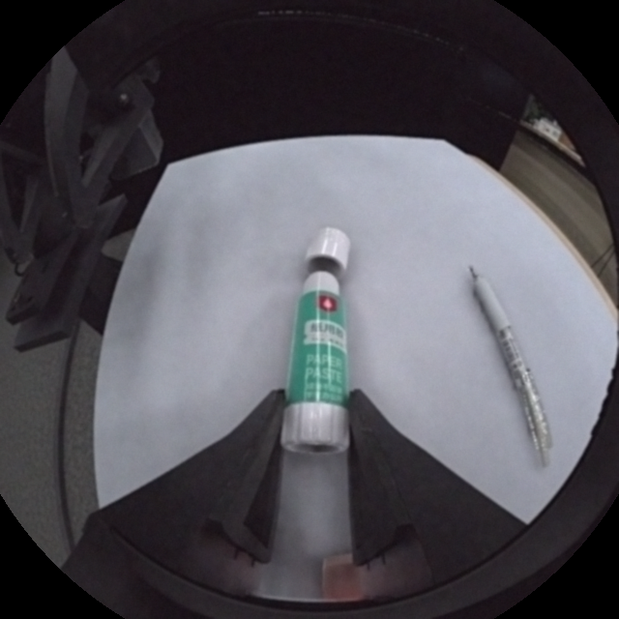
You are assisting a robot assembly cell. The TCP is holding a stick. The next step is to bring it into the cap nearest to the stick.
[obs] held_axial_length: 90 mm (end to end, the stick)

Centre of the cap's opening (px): [324, 269]
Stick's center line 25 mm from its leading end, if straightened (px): [312, 319]
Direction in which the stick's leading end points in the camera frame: [0.06, -0.73, 0.68]
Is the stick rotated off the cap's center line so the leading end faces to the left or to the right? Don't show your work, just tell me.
Left
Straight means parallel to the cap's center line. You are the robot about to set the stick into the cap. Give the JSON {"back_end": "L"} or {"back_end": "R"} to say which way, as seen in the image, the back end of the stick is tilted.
{"back_end": "R"}
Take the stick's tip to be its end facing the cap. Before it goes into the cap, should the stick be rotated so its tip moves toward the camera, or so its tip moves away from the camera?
It should be rotated so its tip moves toward the camera.
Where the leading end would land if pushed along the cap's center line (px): [324, 270]
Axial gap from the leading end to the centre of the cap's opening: 10 mm
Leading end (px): [321, 283]
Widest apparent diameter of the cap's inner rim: 35 px
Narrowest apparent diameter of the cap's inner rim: 23 px
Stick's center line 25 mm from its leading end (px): [320, 316]
